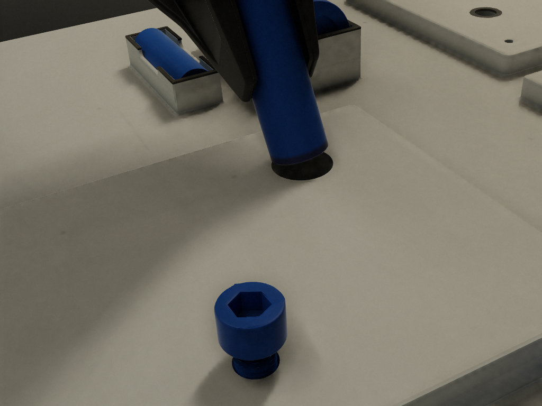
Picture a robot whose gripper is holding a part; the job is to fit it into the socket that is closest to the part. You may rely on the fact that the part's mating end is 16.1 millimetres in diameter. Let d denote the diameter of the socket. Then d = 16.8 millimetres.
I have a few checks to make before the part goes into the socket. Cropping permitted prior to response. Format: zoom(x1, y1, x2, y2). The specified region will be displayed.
zoom(100, 0, 380, 280)
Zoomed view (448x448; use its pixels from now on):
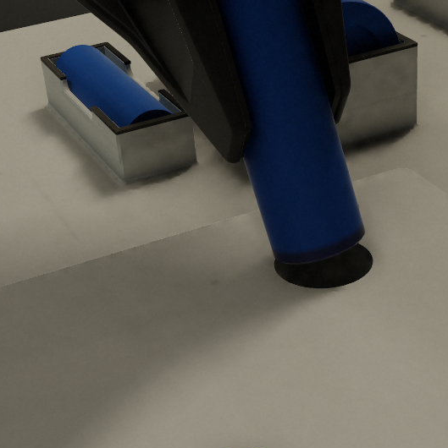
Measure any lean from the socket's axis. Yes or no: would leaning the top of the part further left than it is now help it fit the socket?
no
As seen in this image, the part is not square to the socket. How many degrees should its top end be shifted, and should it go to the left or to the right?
13 degrees, to the right
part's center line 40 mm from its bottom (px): (252, 14)
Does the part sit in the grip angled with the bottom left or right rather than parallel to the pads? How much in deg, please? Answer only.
0°
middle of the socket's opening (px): (323, 261)
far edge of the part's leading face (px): (321, 229)
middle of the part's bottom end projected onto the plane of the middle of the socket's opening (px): (320, 261)
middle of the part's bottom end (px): (320, 245)
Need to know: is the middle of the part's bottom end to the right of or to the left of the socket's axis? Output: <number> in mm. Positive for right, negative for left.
-0.4
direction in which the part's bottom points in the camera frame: [0.28, 0.88, 0.38]
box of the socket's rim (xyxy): [274, 236, 372, 287]
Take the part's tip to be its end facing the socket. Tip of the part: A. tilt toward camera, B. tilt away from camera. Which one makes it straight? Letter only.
B
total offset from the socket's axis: 0.4 mm
